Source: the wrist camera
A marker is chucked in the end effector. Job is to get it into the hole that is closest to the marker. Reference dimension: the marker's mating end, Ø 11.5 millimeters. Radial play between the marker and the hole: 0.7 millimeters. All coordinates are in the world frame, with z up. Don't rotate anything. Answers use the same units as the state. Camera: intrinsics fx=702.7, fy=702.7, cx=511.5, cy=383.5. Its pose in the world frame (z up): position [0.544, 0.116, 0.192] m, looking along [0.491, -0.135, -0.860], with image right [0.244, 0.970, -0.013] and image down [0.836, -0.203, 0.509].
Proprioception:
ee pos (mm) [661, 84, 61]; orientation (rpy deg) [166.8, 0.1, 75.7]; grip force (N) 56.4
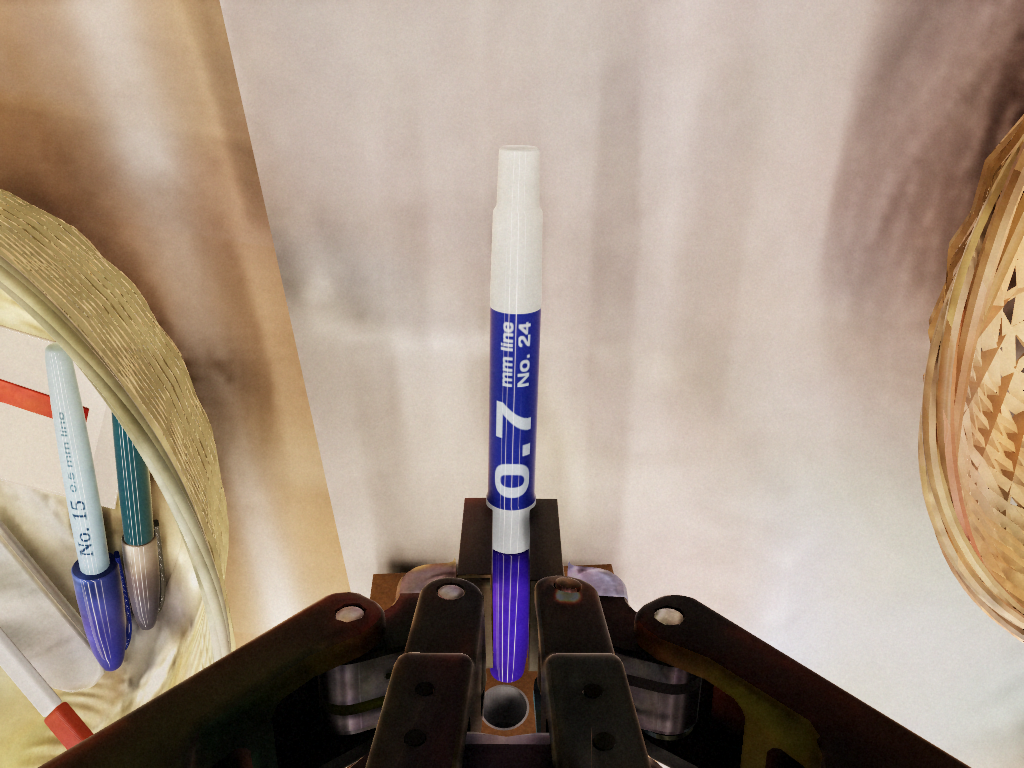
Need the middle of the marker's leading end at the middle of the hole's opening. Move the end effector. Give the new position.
[676, 79, 62]
